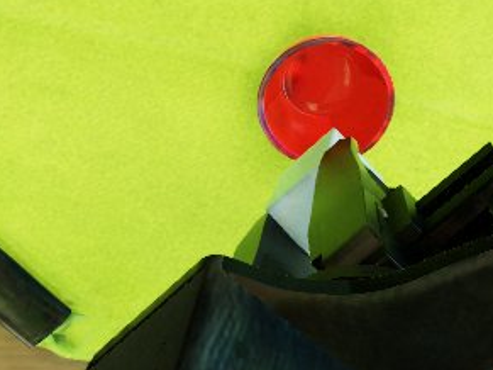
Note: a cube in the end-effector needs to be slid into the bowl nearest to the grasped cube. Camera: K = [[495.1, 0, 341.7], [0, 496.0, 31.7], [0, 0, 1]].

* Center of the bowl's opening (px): [327, 104]
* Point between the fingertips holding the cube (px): [320, 202]
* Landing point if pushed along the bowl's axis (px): [326, 151]
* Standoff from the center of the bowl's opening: 15.9 mm

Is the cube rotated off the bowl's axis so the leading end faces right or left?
Right

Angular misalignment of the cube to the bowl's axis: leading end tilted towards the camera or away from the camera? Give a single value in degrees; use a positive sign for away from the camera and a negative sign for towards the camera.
9.0

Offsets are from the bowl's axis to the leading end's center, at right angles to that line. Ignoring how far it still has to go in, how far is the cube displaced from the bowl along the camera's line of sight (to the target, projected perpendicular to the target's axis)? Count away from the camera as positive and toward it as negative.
+17.2 mm

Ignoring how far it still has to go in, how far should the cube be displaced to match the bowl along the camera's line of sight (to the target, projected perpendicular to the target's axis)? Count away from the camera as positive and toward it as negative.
-17.2 mm
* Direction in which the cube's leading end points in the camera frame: [0.06, -0.15, 0.99]
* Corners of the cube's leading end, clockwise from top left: [279, 174], [334, 125], [384, 178], [328, 225]
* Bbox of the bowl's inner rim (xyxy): [264, 44, 388, 160]
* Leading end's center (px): [331, 176]
